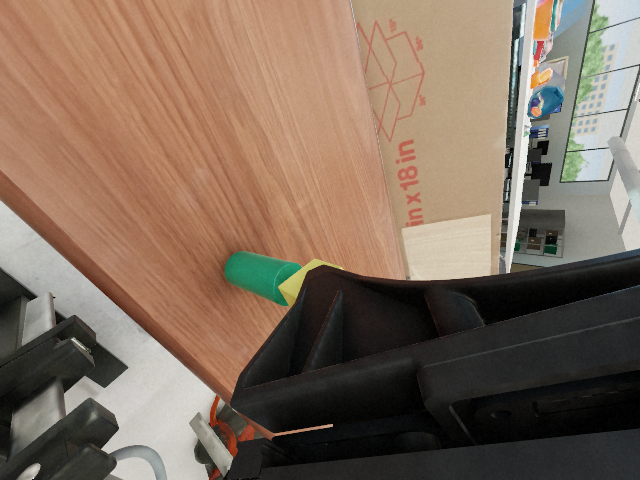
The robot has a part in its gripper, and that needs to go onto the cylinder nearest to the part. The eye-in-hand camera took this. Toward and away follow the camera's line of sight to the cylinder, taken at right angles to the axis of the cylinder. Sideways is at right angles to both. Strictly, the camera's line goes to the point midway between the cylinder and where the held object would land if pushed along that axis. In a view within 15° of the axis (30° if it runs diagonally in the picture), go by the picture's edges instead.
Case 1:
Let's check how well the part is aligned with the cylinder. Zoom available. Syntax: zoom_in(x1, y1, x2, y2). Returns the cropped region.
zoom_in(250, 260, 350, 360)
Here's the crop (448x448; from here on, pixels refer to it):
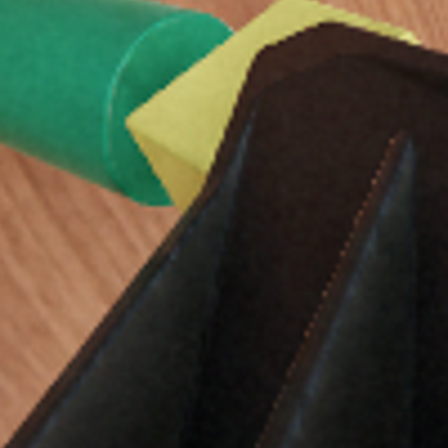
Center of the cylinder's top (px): (184, 109)
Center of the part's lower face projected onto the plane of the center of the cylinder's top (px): (197, 111)
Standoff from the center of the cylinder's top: 11 mm
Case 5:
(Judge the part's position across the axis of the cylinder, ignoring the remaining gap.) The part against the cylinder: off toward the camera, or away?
away
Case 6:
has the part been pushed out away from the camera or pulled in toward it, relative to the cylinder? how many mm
pushed out away from the camera, 3 mm
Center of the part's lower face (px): (252, 129)
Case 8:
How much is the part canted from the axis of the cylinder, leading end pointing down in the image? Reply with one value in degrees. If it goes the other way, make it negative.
-5.7
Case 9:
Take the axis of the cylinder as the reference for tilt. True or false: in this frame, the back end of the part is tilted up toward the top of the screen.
False
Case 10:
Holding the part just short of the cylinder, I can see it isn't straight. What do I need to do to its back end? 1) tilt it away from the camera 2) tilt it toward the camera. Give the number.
1
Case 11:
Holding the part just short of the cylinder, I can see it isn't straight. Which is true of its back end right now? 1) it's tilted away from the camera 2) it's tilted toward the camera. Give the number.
2
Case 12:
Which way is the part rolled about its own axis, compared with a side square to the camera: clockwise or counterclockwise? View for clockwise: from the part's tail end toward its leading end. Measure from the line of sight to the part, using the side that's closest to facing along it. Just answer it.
Clockwise
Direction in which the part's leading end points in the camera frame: [-0.55, -0.10, 0.83]
